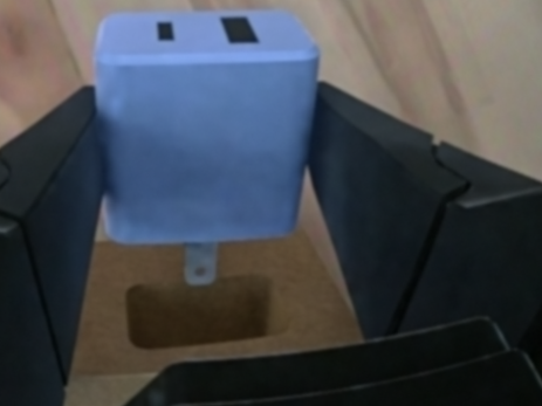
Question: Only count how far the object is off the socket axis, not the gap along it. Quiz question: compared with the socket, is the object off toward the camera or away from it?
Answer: Toward it
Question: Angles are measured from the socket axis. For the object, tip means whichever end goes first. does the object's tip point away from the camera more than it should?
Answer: yes
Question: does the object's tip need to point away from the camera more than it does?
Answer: no
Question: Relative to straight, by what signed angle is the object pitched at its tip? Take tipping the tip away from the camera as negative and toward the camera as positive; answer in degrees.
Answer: -6°
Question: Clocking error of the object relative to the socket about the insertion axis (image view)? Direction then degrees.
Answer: CW 4 deg
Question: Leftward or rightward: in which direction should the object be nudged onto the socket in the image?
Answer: Rightward
